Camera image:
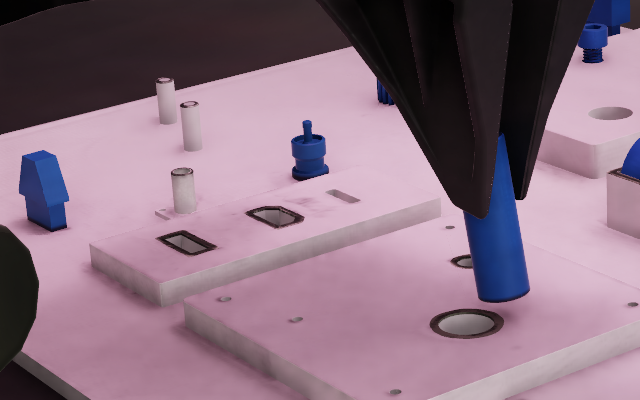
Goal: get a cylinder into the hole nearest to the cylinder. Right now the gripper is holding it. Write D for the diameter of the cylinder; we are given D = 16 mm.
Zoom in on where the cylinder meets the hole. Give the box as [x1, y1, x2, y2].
[390, 160, 630, 400]
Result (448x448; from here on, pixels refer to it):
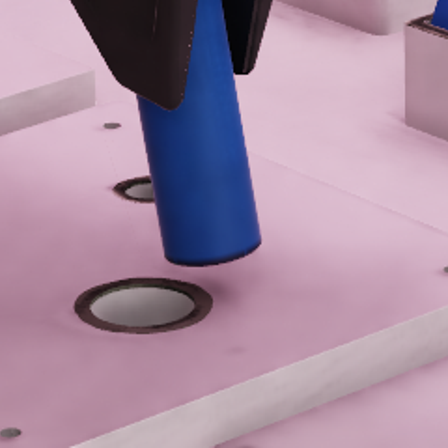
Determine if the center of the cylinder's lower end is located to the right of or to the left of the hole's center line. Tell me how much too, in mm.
right, 11.8 mm
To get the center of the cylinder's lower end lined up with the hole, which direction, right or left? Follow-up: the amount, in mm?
left, 11.8 mm
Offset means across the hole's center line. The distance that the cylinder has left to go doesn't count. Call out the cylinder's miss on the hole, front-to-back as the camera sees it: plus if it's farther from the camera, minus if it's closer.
+5.2 mm
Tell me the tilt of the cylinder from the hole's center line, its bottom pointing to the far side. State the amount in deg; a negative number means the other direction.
-5
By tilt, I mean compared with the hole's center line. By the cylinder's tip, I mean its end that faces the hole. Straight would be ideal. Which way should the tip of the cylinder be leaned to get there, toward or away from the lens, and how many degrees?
Away from the lens, 5°
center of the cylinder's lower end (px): (213, 251)
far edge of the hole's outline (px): (142, 283)
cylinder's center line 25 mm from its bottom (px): (188, 104)
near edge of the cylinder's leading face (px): (214, 266)
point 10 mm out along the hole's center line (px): (140, 247)
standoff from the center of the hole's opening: 6.7 mm
